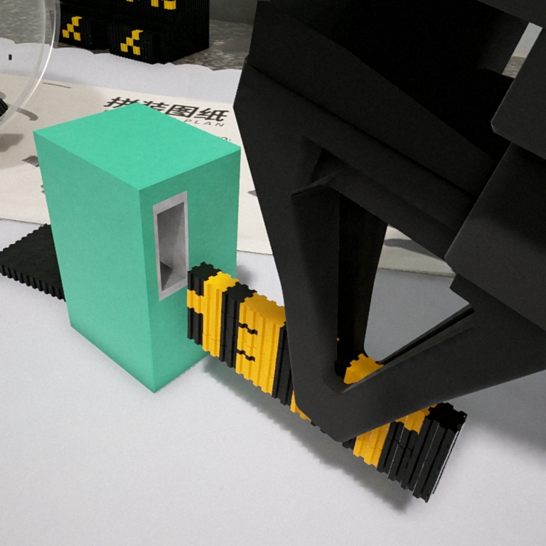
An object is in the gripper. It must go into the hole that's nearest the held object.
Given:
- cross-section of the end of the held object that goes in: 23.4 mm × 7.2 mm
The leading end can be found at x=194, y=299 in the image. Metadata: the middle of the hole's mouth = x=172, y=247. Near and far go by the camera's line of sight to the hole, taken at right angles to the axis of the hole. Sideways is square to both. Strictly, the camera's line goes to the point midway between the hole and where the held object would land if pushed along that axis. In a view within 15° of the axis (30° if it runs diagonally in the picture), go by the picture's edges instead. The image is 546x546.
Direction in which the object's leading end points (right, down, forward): [-0.76, -0.42, 0.50]
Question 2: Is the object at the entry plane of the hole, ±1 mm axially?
No
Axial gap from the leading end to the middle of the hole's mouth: 0.94 cm
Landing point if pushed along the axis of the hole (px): x=171, y=285
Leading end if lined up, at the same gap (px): x=196, y=262
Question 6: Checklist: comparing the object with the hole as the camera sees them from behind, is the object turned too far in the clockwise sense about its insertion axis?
Yes
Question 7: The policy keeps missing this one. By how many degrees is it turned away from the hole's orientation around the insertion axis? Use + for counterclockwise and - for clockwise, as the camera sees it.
-2°
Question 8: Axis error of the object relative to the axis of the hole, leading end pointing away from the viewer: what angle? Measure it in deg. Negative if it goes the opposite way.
1
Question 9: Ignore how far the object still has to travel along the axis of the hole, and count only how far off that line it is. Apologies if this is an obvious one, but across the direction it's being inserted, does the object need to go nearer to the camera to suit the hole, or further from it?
nearer
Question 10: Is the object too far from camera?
Yes
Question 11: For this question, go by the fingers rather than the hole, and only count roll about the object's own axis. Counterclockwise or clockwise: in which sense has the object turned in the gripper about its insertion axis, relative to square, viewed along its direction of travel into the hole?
Counterclockwise
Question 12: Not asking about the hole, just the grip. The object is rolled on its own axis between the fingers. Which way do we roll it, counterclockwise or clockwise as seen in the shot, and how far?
Clockwise, 5°
